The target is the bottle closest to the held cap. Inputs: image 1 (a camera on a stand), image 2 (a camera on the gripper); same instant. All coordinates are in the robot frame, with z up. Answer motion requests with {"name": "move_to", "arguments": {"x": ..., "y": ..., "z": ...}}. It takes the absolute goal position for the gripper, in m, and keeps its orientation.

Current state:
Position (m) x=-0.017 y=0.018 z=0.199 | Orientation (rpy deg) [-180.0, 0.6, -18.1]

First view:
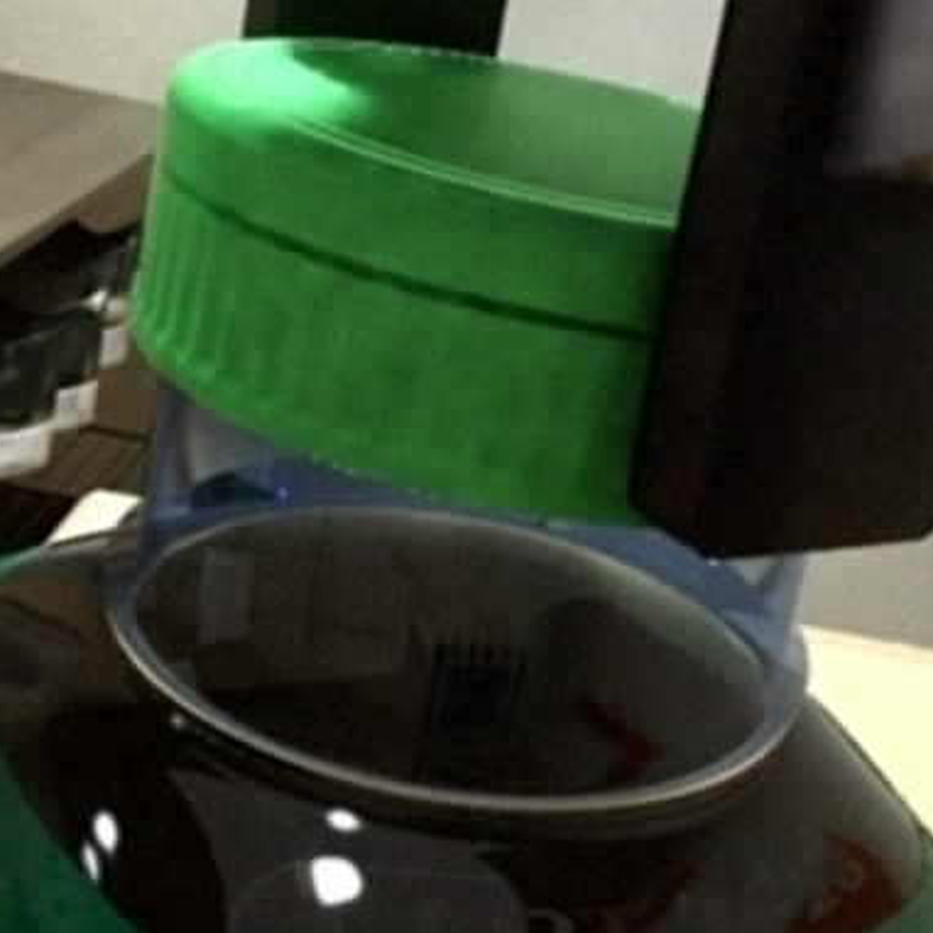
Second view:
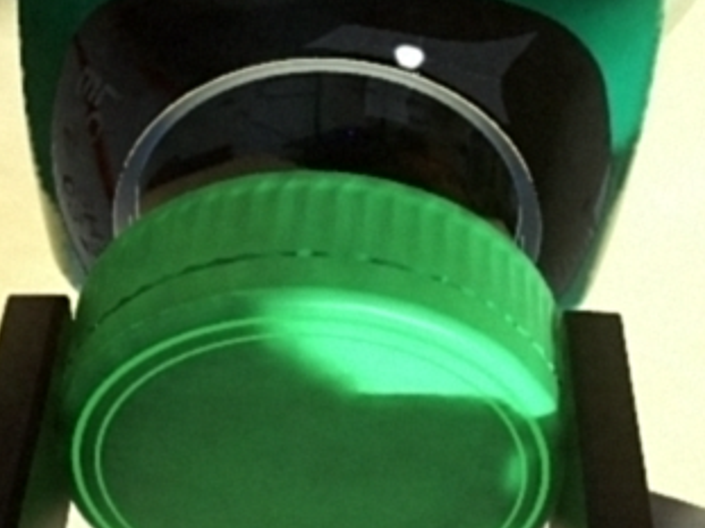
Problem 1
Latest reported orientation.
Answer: [-180.0, 0.6, -18.1]

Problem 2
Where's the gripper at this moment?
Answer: x=-0.017 y=0.018 z=0.199

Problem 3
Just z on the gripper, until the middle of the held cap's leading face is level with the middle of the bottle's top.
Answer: {"name": "move_to", "arguments": {"x": -0.017, "y": 0.018, "z": 0.180}}
